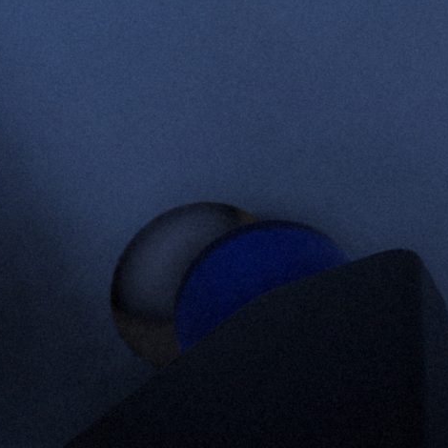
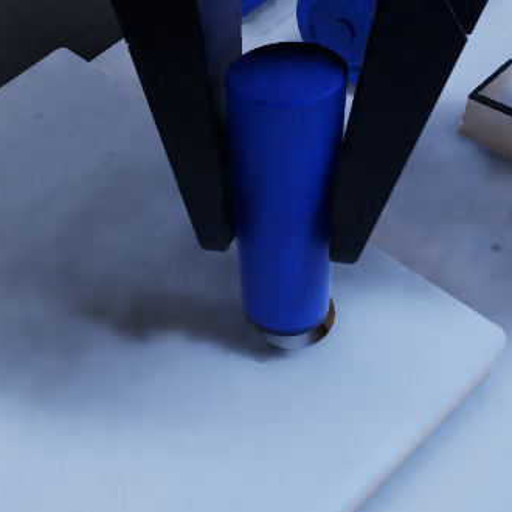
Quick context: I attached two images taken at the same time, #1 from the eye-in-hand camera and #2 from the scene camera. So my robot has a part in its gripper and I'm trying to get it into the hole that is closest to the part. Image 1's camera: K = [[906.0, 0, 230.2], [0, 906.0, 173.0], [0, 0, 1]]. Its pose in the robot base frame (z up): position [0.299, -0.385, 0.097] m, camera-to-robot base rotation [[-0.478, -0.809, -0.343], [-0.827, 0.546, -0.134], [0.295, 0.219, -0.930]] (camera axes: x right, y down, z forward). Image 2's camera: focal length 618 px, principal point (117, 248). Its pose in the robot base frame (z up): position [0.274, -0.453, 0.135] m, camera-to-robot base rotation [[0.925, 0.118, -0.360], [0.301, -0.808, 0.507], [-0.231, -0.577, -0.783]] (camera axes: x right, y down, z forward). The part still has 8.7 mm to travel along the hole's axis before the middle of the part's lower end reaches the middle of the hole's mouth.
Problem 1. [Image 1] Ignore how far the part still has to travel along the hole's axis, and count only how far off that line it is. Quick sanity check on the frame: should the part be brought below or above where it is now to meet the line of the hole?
Below
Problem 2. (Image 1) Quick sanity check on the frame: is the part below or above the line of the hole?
Above
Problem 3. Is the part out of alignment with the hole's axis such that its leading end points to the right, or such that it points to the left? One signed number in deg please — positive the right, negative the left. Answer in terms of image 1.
7
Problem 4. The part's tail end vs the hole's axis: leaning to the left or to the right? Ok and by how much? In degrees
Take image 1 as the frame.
7 deg left
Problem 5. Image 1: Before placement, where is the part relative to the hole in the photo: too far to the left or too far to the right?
It's too far to the right.
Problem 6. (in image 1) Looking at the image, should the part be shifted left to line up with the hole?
Yes
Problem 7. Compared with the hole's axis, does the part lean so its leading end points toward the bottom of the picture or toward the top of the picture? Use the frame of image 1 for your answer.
up
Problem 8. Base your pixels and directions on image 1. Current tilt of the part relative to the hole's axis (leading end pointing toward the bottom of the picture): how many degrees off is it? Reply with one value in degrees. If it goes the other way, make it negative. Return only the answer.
-4
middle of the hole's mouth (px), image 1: (201, 290)
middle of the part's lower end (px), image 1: (267, 307)
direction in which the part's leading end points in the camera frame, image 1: [-0.17, -0.30, 0.94]
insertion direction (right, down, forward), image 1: [-0.29, -0.22, 0.93]
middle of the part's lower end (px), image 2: (284, 303)
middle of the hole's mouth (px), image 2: (291, 310)
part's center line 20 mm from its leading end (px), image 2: (284, 229)
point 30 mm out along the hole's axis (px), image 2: (288, 220)
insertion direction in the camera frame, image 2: [0.23, 0.58, 0.78]
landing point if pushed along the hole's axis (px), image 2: (285, 325)
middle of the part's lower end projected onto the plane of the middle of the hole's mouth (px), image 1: (236, 274)
